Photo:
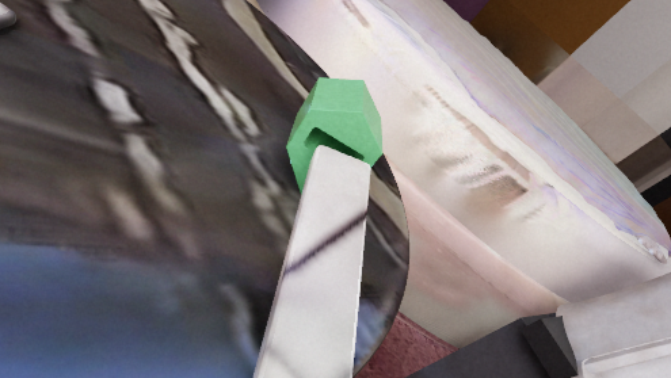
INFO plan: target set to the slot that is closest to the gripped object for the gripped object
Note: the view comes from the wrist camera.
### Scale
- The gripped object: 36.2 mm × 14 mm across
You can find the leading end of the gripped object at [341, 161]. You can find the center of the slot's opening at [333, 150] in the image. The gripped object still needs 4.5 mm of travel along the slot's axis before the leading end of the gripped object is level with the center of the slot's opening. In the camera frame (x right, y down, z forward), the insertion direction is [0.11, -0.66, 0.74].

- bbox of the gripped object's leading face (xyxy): [314, 144, 369, 176]
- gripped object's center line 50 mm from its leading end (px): [331, 217]
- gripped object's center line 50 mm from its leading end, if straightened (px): [335, 210]

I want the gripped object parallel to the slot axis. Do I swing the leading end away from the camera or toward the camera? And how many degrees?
away, 6°

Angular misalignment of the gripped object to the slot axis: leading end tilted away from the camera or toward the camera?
toward

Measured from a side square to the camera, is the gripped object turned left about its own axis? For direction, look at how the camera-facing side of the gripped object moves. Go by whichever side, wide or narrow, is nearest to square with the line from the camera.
no

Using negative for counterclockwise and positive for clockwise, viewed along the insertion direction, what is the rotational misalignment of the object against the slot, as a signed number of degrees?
-10°

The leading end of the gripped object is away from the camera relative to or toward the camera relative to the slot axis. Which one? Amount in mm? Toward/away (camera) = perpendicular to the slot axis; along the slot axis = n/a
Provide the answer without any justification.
away, 4.0 mm

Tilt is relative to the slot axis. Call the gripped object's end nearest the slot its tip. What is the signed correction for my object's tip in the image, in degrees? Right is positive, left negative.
-2°

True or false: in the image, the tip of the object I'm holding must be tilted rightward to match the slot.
False
